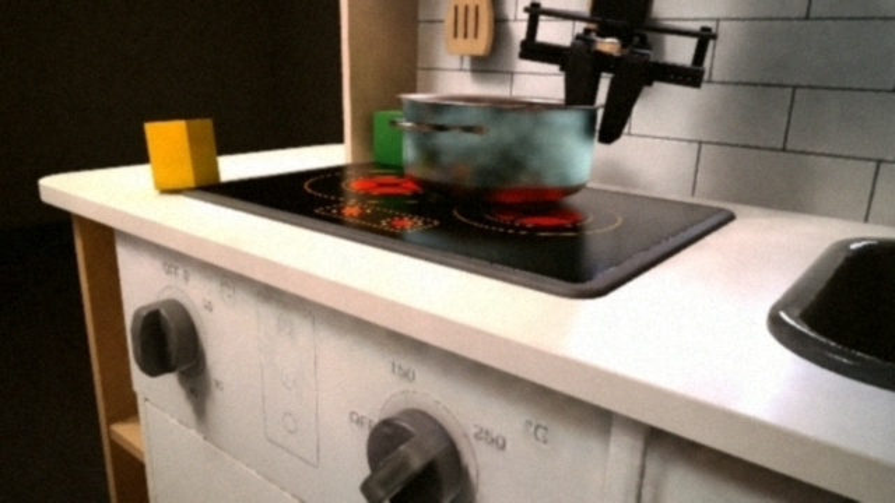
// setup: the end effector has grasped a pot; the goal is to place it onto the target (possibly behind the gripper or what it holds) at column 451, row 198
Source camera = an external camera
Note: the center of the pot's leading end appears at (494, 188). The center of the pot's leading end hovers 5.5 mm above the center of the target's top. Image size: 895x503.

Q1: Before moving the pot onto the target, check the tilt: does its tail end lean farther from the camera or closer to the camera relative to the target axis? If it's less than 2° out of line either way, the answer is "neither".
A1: neither
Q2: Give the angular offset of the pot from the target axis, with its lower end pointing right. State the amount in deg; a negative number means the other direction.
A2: -1
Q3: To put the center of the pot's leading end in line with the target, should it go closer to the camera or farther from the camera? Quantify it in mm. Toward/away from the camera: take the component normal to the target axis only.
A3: Hard to tell from this view: probably between 16.0 mm closer and 1.0 mm farther. I'd look again from closer, or from another side.
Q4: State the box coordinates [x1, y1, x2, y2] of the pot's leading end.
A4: [416, 175, 573, 204]
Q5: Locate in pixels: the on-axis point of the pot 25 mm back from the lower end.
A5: (497, 146)
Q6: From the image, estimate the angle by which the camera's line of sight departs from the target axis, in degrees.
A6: 78
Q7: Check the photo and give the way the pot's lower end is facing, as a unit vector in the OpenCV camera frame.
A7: [-0.04, 0.96, 0.27]
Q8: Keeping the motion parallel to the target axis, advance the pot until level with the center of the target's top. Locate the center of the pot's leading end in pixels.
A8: (494, 197)
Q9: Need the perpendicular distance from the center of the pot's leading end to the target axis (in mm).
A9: 27.2
